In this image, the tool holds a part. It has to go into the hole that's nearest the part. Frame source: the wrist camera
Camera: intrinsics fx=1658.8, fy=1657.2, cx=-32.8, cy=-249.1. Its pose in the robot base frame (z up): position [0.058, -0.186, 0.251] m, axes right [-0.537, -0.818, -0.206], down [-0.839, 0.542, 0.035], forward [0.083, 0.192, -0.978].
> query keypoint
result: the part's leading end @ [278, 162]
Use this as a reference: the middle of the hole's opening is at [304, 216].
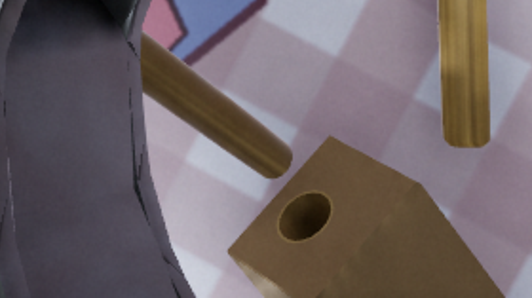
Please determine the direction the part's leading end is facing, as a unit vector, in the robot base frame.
[-0.71, -0.10, -0.69]
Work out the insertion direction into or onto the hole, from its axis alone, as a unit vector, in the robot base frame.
[-0.89, 0.00, -0.45]
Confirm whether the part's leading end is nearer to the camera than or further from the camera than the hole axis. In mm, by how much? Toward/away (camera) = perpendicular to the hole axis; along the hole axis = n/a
nearer, 7 mm
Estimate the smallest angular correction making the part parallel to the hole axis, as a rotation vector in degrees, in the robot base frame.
[3, 17, -5]
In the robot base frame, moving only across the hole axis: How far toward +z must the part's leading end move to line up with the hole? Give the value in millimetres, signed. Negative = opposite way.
-6
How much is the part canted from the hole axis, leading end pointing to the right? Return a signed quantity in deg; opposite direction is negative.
9
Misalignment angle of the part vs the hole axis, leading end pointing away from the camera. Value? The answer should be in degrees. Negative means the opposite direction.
16
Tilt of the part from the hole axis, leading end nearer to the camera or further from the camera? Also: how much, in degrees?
further, 16 degrees
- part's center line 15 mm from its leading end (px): [214, 115]
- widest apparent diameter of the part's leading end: 41 px
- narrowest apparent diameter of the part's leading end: 34 px
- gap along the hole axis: 15 mm
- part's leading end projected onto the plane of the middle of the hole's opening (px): [338, 238]
